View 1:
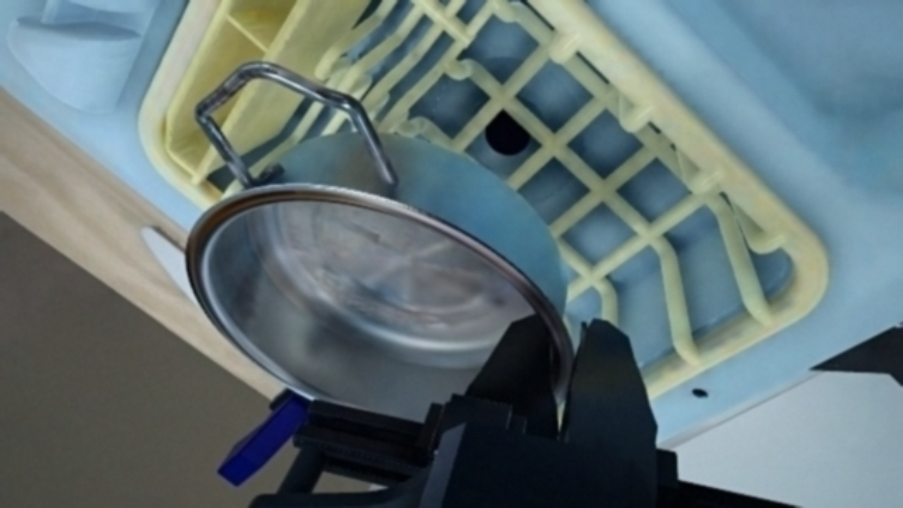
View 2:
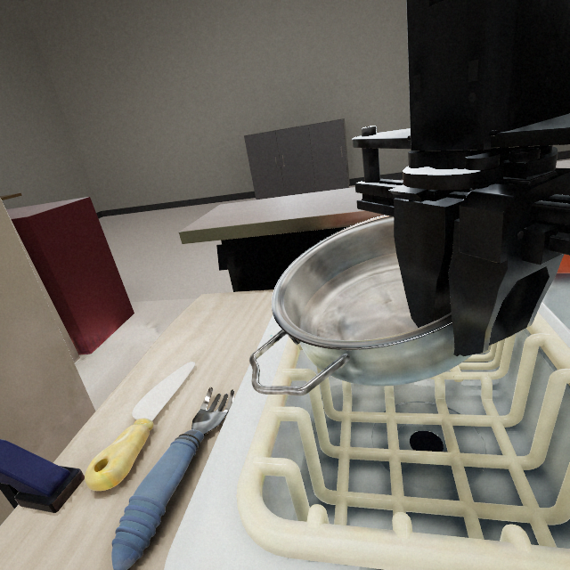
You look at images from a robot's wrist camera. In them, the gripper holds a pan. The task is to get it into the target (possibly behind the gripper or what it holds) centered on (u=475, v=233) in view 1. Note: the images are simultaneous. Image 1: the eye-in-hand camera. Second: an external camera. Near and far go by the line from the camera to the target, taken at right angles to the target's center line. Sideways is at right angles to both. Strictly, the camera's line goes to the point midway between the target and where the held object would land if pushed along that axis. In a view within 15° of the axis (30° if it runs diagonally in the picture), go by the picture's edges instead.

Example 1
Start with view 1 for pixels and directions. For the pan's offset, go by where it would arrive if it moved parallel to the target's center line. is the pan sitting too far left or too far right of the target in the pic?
too far left

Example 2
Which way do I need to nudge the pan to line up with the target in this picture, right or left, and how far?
Right, 14.4 mm

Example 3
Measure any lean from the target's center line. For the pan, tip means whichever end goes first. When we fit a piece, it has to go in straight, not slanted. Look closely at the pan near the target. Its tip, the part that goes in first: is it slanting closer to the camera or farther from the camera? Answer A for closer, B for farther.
A

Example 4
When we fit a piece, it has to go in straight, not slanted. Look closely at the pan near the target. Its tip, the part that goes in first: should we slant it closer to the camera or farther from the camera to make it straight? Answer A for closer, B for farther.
B

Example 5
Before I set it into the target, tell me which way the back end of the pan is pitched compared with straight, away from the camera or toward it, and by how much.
Away from the camera by 14°
